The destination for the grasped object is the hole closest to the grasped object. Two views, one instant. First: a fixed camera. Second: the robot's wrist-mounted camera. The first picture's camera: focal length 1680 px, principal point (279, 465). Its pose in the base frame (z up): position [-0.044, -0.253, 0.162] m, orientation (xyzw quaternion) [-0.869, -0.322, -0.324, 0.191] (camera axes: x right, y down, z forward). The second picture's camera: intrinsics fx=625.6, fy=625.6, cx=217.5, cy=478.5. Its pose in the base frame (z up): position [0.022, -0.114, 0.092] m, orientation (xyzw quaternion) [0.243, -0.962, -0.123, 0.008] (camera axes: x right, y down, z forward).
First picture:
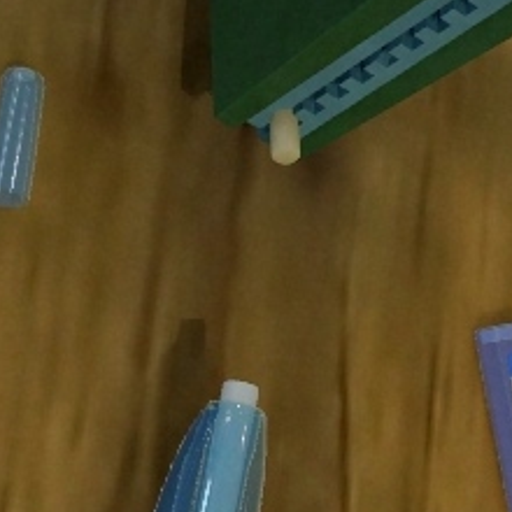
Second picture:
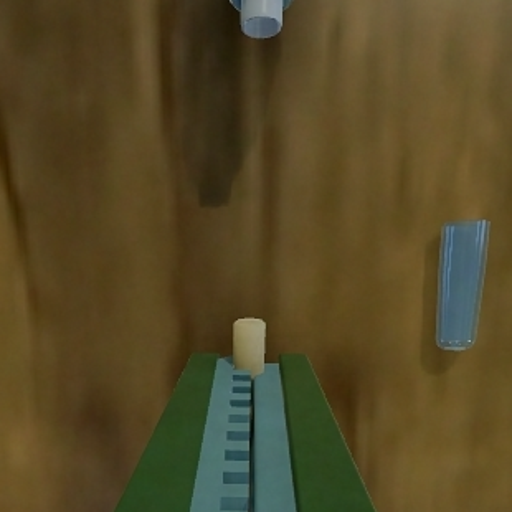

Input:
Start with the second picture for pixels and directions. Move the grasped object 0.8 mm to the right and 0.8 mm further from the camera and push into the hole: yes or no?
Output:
No. That move goes the wrong way. Swing the grasped object's tail end 19° nearer to the camera, pivoting on its leading end. Shift the grasped object 0.8 mm to the right and 0.8 mm nearer to the camera. Then slide it straight in.
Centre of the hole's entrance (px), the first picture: (241, 386)
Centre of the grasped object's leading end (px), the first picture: (285, 157)
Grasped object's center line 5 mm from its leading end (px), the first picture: (283, 123)
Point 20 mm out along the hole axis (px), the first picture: (271, 227)
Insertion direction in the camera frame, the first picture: [-0.18, 0.96, -0.20]
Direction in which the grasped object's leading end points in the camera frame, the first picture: [0.05, 0.90, -0.43]
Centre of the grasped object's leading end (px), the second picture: (249, 321)
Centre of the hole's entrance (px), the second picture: (261, 27)
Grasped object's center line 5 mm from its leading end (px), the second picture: (248, 364)
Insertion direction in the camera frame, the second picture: [0.01, -0.99, -0.15]
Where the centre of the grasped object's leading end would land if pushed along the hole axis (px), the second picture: (253, 32)
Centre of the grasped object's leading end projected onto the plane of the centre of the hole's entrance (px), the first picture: (241, 388)
